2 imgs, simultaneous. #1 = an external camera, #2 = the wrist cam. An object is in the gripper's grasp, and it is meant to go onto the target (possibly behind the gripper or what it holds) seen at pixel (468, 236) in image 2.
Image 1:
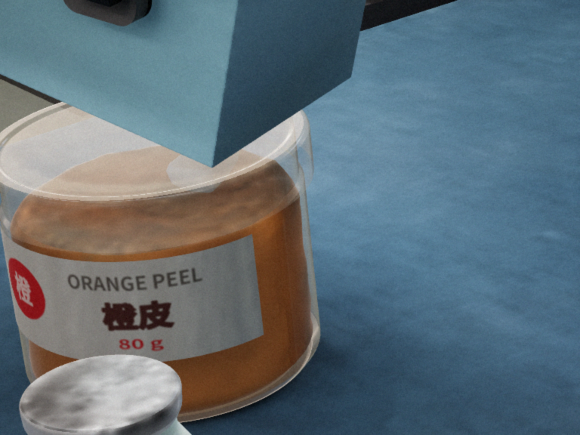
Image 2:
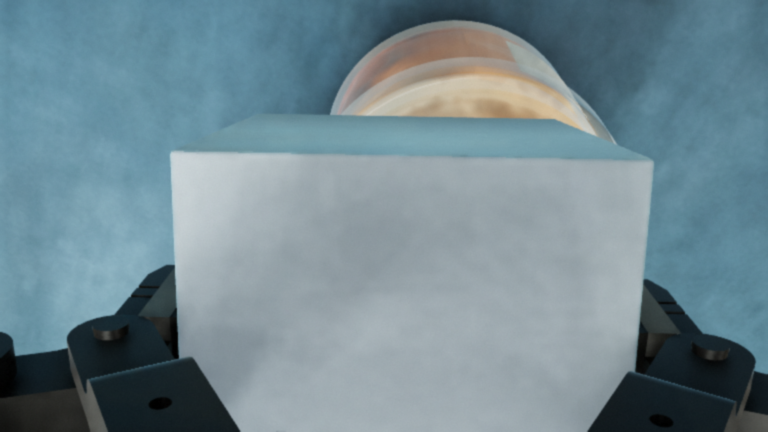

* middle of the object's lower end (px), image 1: (173,73)
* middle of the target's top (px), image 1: (144,137)
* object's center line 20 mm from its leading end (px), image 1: (183,5)
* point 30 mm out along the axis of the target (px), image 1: (129,26)
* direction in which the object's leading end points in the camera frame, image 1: [-0.15, 0.85, 0.51]
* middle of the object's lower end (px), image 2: (402,260)
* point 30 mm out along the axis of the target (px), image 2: (480,303)
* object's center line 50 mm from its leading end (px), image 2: (404,334)
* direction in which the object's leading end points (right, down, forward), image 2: [0.02, -0.21, 0.98]
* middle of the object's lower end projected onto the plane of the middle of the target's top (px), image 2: (402,236)
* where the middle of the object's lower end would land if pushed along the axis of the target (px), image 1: (179,114)
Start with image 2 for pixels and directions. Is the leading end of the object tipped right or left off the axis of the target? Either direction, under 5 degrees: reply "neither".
neither
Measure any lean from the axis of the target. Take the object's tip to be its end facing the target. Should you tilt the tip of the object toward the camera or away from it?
toward
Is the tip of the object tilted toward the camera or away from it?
away
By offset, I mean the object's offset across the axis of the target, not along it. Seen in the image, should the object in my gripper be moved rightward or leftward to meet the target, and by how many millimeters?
Rightward, 16.8 mm
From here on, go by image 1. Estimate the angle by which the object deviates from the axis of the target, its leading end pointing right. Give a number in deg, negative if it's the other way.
-14
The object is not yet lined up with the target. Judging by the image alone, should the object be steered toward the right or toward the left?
Toward the left
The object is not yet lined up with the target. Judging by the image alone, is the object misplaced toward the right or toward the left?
Toward the right
